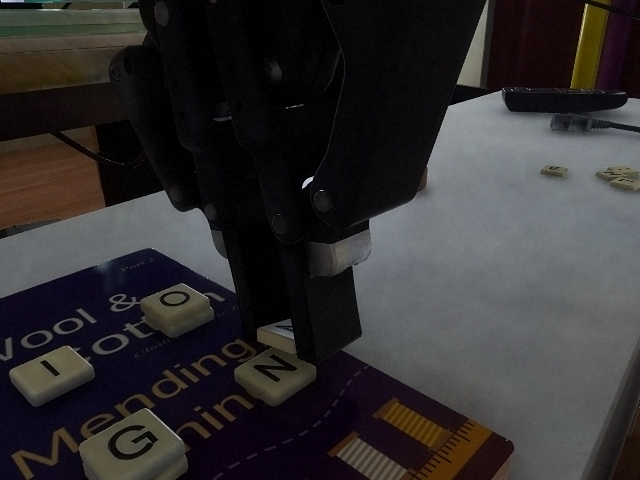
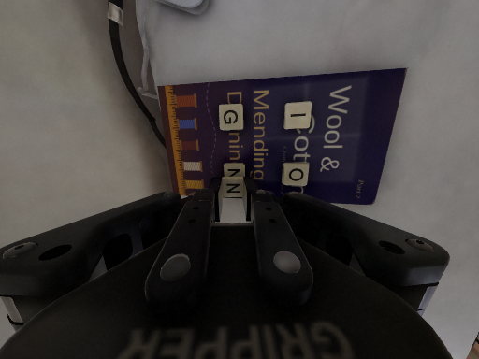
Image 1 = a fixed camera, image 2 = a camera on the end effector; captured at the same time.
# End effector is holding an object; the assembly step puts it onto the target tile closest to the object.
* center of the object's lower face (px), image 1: [297, 340]
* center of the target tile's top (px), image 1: [275, 367]
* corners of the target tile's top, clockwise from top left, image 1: [231, 368], [276, 342], [318, 366], [273, 397]
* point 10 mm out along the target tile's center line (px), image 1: [273, 340]
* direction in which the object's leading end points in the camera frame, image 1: [0.03, 0.99, 0.14]
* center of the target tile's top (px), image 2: [234, 174]
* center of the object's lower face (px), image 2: [233, 185]
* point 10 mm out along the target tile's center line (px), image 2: [231, 176]
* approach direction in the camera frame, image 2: [0.16, -0.28, 0.95]
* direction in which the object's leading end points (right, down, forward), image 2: [-0.05, -0.45, 0.89]
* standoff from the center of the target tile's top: 5.4 mm
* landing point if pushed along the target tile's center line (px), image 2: [234, 184]
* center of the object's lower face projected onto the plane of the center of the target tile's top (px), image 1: [297, 353]

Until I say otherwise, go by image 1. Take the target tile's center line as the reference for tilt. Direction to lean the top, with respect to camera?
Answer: Toward the camera.

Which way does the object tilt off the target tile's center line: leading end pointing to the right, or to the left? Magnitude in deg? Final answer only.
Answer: 0°

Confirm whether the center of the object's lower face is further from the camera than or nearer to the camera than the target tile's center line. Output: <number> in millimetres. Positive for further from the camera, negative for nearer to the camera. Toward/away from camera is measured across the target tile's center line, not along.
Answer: 6.4

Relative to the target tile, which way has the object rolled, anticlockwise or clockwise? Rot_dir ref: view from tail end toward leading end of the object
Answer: clockwise

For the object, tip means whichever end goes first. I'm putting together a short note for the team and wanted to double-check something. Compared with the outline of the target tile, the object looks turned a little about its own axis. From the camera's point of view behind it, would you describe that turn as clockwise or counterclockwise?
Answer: Clockwise

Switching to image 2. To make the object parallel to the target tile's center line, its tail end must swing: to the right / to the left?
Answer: left
